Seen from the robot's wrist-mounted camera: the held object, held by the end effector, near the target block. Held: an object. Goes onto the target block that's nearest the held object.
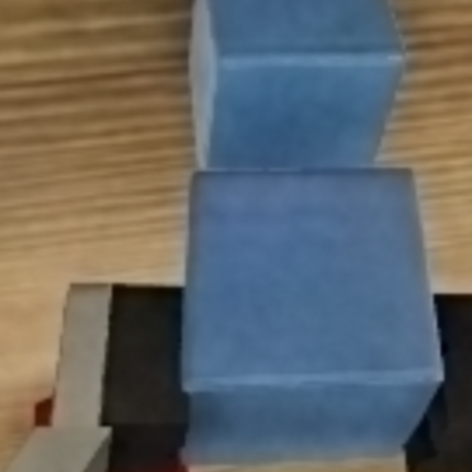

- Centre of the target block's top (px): (301, 128)
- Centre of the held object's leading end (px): (295, 217)
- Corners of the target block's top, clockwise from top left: (216, 63), (411, 58), (372, 182), (200, 192)
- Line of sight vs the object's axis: 61°
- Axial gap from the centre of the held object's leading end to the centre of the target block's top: 15.2 mm
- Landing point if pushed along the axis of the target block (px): (279, 132)
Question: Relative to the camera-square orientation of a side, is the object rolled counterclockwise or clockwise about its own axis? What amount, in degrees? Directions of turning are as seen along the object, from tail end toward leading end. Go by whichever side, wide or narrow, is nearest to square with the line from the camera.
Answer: Clockwise, 6°
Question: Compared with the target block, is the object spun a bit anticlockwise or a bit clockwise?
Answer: anticlockwise
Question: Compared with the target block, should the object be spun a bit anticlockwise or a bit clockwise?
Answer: clockwise
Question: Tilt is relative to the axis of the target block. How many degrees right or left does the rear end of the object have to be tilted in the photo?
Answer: 7° right.
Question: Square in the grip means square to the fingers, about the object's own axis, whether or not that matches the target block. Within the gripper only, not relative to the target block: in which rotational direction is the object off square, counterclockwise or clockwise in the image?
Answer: Counterclockwise
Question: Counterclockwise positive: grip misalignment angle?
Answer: +6°
